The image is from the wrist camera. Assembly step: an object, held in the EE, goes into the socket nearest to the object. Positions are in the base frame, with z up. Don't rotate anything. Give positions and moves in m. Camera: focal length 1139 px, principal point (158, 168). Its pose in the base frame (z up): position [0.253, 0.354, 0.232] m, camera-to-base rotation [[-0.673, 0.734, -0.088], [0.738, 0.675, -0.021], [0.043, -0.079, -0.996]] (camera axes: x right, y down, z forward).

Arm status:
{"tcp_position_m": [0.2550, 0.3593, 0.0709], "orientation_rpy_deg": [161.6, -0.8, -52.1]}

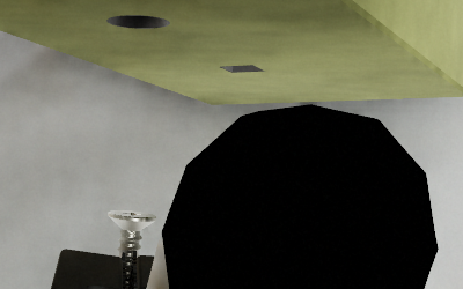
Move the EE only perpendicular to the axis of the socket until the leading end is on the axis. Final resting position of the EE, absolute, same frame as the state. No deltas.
[0.2551, 0.3592, 0.0731]
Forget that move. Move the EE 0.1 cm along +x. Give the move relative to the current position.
[0.0010, 0.0000, 0.0000]
